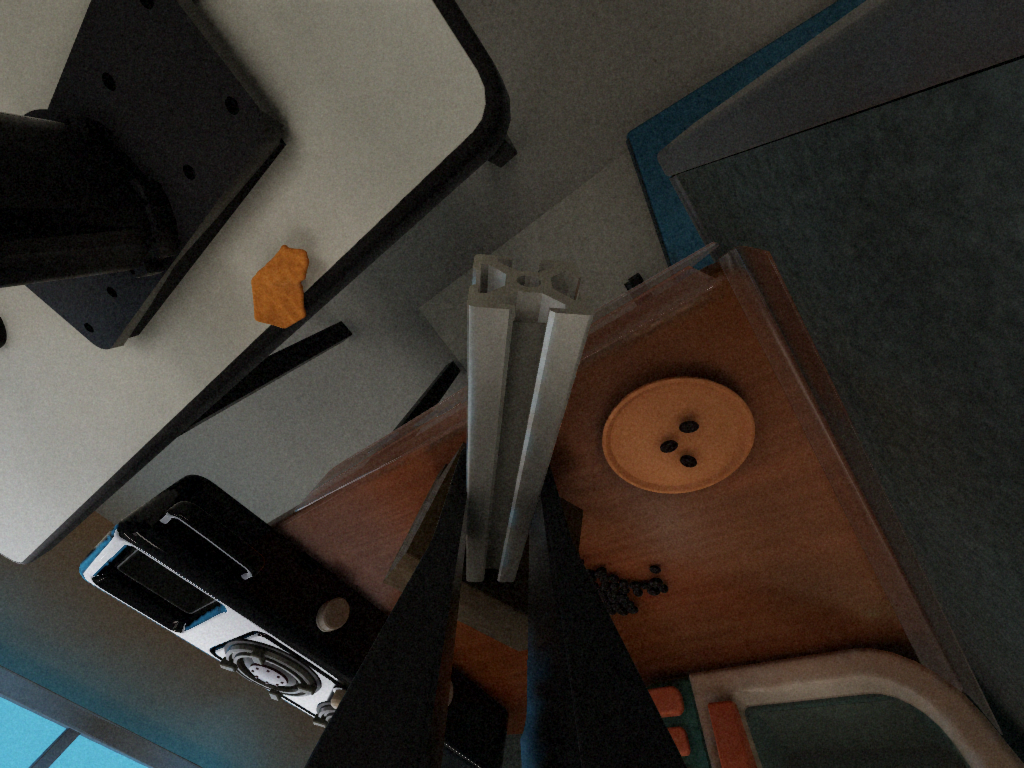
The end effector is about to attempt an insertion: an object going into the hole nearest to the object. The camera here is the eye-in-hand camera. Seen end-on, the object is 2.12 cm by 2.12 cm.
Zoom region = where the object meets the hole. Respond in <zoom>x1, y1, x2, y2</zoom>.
<zoom>450, 420, 680, 650</zoom>
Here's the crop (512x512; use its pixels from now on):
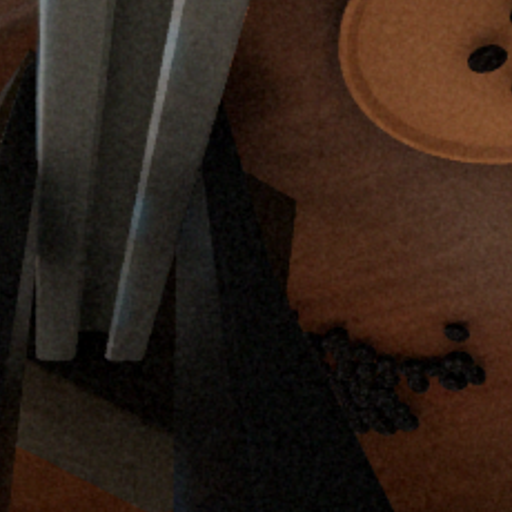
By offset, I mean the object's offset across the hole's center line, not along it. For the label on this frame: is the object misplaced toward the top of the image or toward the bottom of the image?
Bottom
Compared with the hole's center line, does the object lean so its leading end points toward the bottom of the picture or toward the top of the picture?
Down
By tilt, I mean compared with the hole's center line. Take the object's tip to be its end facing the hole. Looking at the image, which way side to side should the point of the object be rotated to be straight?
Left
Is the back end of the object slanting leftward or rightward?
It slants leftward.
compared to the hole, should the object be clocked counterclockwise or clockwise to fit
clockwise
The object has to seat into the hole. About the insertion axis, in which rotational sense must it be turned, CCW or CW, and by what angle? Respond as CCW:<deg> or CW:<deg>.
CW:17
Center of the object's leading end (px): (91,302)
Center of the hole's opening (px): (90,291)
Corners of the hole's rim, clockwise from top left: (62,220), (147,266), (120,370), (24,320)
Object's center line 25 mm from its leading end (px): (98,250)
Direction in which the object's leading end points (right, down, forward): [-0.09, 0.73, 0.68]
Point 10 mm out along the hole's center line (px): (109,276)
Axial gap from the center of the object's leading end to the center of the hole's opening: 6.0 mm
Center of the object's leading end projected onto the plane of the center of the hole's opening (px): (80,311)
